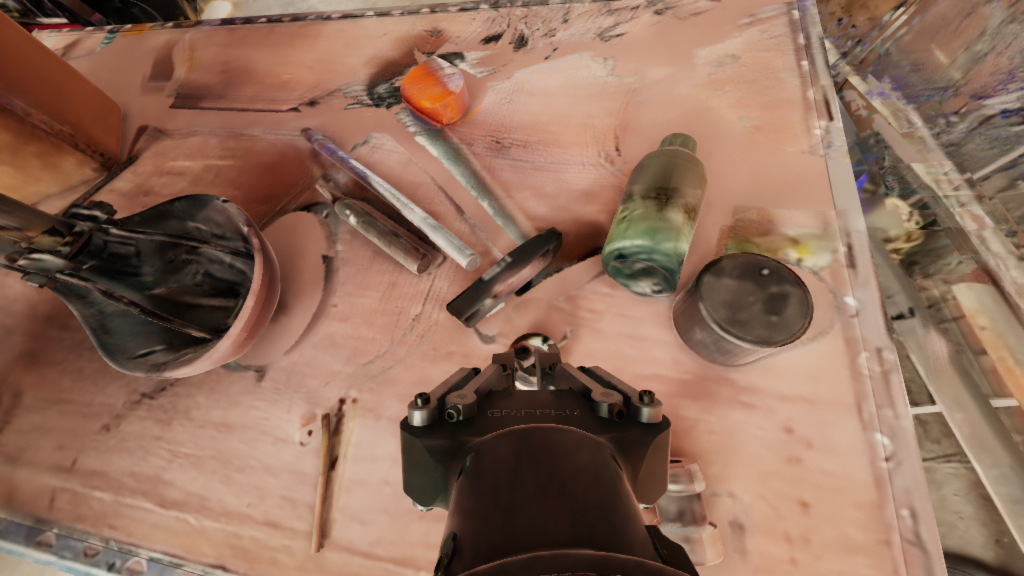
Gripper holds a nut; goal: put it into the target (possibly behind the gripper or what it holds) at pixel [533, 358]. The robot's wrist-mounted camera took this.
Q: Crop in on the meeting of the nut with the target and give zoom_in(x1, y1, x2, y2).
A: zoom_in(480, 300, 580, 400)
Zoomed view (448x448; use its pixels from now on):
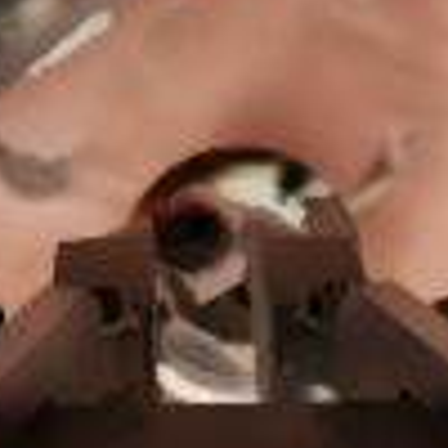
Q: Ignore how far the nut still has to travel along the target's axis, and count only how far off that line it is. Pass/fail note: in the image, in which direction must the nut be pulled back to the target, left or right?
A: Right
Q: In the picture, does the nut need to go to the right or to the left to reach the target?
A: It needs to go to the right.
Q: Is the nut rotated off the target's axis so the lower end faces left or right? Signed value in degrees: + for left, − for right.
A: 6
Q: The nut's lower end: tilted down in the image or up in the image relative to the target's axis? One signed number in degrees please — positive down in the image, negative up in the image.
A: 15
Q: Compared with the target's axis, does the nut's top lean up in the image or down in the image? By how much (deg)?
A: 15 degrees up
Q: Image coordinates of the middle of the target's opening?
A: (239, 261)
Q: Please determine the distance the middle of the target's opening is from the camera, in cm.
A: 24.1 cm
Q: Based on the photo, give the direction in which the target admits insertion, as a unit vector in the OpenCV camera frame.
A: [0.11, 0.41, 0.90]
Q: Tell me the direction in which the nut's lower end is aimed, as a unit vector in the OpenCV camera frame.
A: [0.01, 0.63, 0.77]
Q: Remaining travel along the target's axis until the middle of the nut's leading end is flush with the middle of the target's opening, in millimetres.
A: Hard to tell when looking along the axis: probably 0 to 17 mm. A look from the side would settle it.
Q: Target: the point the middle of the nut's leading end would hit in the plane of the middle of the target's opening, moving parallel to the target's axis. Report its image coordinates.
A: (197, 265)
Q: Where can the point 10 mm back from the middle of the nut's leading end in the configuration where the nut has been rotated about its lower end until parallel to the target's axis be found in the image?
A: (190, 244)
